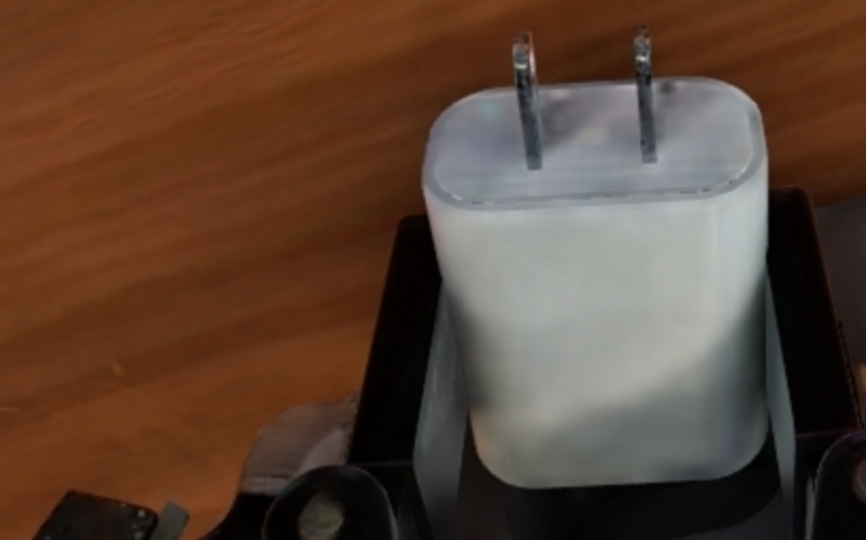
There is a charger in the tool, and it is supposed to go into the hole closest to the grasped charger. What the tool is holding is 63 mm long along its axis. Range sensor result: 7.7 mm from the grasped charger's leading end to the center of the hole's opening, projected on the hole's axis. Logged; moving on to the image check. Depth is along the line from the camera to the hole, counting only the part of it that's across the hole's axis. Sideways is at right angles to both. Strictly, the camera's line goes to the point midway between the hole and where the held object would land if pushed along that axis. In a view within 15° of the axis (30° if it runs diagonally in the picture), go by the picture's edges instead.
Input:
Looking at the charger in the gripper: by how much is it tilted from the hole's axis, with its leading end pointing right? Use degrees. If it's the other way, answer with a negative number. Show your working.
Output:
Leading end at x=621, y=413
50 mm back along its center line: x=591, y=119
If it were straight, that would be at x=477, y=139
The difference has a component of 108.6 px right
At about 8.88 px/mm, that's 108.6 / 8.88 = 12.2 mm
Its tail end leans asin(12.2 / 50) = 14° that way, so its leading end points left
Final answer: -14
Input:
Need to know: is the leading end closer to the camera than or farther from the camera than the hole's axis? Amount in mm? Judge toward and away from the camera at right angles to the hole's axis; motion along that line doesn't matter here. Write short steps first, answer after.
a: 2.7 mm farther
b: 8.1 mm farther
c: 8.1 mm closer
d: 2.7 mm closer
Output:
Leading end at x=621, y=413, hole at x=642, y=464
Gap along the axis ≈ 7.7 mm
Pushed straight in, it lands at x=639, y=447
Its miss has a component of 15.9 px farther from the camera
Scale that way ≈ 5.79 px/mm
Offset = 15.9 / 5.79 = 2.7 mm
Final answer: a
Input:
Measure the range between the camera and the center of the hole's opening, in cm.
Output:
17.7 cm
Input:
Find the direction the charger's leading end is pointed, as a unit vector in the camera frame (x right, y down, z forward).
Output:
[0.07, 0.83, 0.55]
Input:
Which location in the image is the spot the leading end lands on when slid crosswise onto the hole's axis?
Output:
x=623, y=429
